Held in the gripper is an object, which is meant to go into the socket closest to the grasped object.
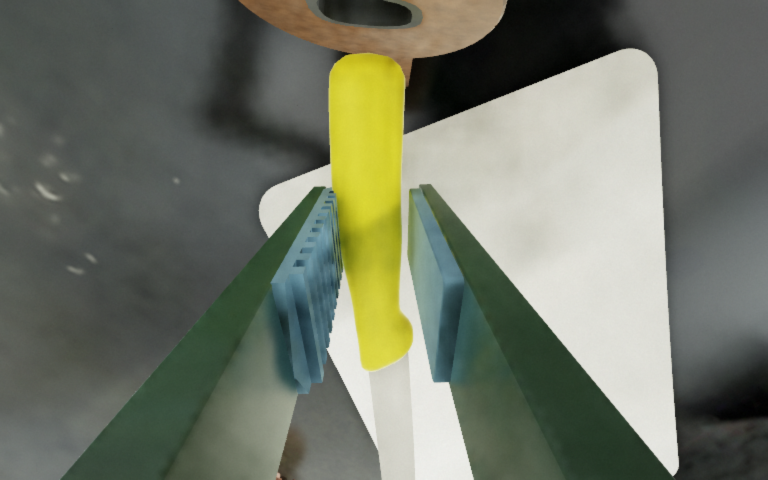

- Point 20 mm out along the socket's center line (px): (358, 104)
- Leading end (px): (362, 53)
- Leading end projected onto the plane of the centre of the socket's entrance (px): (365, 13)
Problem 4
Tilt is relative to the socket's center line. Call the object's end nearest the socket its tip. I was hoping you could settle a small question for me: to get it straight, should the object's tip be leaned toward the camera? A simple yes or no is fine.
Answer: Yes
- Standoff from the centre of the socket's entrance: 8.3 mm
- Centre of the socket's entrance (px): (365, 12)
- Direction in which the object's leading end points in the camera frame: [-0.05, -0.96, -0.27]
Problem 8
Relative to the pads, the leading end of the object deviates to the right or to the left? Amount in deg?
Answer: Left, 2°
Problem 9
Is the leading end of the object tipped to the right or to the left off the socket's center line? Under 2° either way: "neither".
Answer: Left
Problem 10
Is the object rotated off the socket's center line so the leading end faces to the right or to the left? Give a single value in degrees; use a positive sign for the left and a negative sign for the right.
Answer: 9
